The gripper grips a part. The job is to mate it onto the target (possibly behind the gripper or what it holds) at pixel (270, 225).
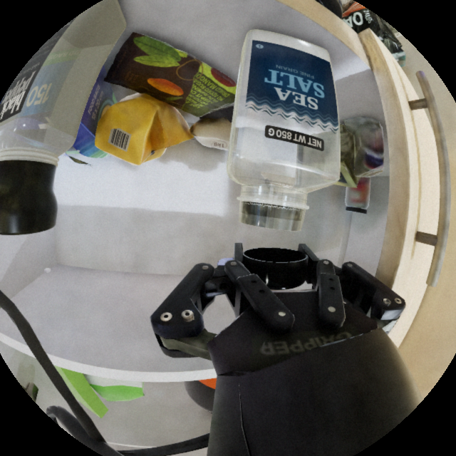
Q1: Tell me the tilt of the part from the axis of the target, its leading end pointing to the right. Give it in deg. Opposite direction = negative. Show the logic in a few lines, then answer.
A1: Leading end at (275, 253)
20 mm back along its center line: (273, 276)
If it were straight, that would be at (270, 276)
The difference has a component of 2.5 px to the right
At about 1.17 px/mm, that's 2.5 / 1.17 = 2.1 mm
Its tail end leans asin(2.1 / 20) = 6° that way, so its leading end points to the left
Answer: -6

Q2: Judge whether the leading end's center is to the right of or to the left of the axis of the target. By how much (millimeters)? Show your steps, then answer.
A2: Leading end at (275, 253), target at (270, 225)
Gap along the axis ≈ 22.8 mm
Pushed straight on, it lands at (279, 226)
Its miss has a component of 9.5 px to the right
Scale that way ≈ 1.27 px/mm
Offset = 9.5 / 1.27 = 7.5 mm
Answer: right, 7.5 mm

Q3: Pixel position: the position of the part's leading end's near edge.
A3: (274, 262)

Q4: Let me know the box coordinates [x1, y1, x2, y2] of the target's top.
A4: [238, 220, 301, 231]

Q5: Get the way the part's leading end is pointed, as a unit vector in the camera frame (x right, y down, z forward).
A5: [0.02, -1.00, -0.08]
